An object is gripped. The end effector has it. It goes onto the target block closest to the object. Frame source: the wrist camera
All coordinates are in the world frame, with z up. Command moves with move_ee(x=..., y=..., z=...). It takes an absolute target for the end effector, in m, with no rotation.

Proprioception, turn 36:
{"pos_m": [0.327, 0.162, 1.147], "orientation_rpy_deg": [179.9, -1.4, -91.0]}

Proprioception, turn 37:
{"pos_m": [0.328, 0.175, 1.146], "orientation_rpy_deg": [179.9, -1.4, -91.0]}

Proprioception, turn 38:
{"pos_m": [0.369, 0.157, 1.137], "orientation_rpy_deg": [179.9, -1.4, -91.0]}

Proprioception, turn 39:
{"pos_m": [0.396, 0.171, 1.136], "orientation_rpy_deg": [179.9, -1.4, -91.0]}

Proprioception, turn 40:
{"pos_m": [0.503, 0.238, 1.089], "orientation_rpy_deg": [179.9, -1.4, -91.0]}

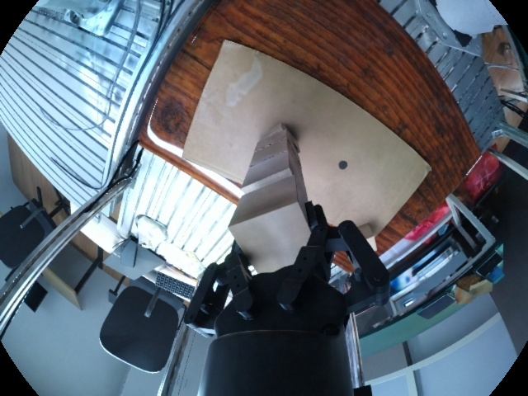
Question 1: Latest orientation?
[179.9, -1.4, -91.0]

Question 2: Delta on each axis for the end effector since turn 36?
[0.176, 0.076, -0.058]

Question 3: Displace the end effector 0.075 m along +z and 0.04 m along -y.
move_ee(x=0.503, y=0.198, z=1.164)
